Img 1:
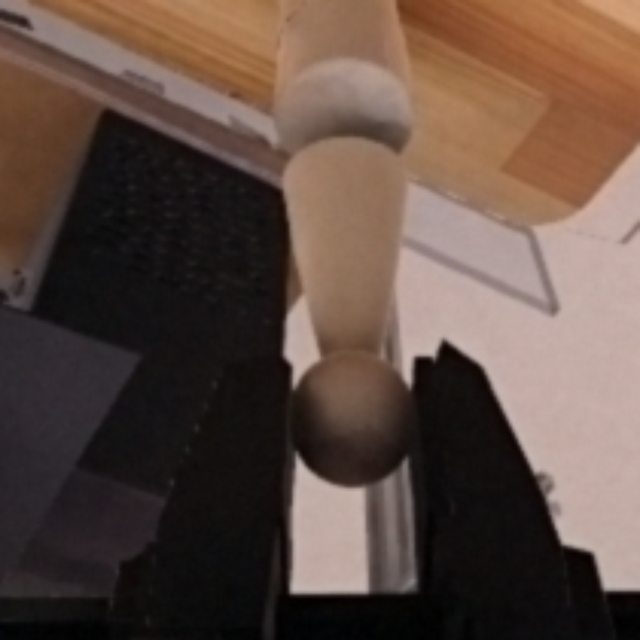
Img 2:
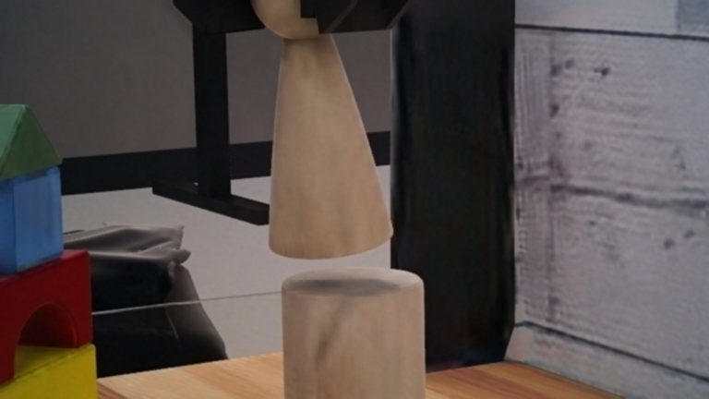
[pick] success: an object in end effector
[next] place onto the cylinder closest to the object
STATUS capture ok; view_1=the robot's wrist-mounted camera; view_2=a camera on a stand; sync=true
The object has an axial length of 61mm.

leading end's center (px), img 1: (345, 181)
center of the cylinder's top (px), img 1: (344, 121)
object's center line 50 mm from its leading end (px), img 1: (352, 413)
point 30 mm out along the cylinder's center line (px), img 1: (347, 216)
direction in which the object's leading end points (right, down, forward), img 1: [-0.01, -0.64, 0.77]
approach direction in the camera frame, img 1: [-0.01, -0.50, 0.87]
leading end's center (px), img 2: (331, 238)
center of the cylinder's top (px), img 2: (352, 278)
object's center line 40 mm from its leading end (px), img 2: (307, 41)
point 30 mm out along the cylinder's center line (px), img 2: (349, 131)
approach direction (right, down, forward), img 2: [0.02, 0.99, 0.15]
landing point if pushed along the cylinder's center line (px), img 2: (332, 285)
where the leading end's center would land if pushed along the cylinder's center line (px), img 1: (344, 153)
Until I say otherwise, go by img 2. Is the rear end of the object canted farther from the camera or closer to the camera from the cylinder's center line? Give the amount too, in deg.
closer, 8°
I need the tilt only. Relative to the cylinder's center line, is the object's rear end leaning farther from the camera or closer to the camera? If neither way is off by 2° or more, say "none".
closer
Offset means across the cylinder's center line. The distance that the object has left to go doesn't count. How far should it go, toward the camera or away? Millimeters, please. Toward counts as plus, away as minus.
-7 mm
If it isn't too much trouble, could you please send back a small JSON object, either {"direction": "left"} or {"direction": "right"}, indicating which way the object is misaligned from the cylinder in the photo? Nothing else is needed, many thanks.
{"direction": "left"}
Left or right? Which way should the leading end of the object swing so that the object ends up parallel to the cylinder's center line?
left
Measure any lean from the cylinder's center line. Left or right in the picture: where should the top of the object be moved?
Right
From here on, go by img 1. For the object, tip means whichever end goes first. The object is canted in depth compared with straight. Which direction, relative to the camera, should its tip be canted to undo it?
Away from the camera
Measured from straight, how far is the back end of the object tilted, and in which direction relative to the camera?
10°, away from the camera
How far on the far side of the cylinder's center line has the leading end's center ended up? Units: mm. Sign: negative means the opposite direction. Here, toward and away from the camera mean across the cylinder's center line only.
8
